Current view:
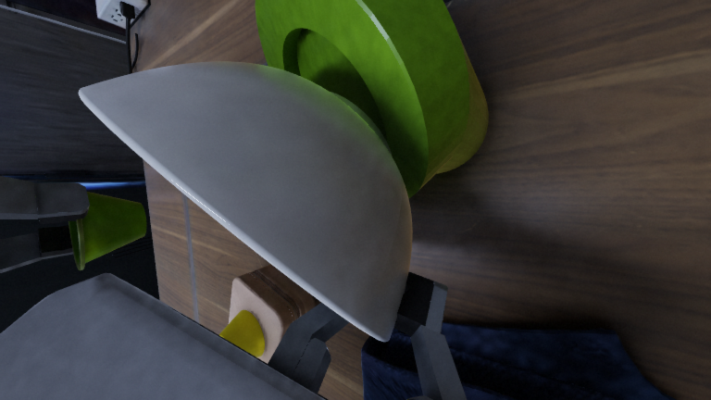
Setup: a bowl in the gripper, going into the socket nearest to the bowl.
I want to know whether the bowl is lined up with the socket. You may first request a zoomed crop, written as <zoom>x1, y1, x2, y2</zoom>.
<zoom>170, 0, 530, 360</zoom>
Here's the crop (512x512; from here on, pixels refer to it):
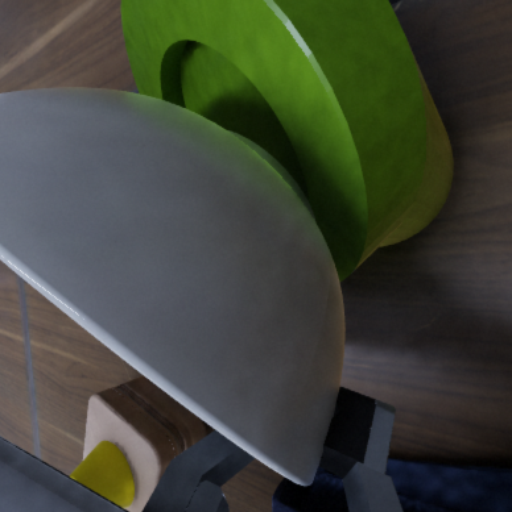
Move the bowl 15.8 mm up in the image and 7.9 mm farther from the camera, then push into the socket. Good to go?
No. Tilt the bowl's rear end 7.9° up in the image and 2.6° farther from the camera, pivoting on its leading end. Then make that move, and guide it straight in.
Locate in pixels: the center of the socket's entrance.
(230, 162)
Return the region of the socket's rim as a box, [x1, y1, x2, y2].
[160, 40, 309, 248]
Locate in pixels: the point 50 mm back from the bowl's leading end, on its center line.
(160, 296)
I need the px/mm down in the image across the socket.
2.7
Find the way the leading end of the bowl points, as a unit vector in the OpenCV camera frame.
[0.61, -0.73, 0.30]
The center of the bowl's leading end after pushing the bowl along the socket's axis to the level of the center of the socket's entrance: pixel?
(261, 192)
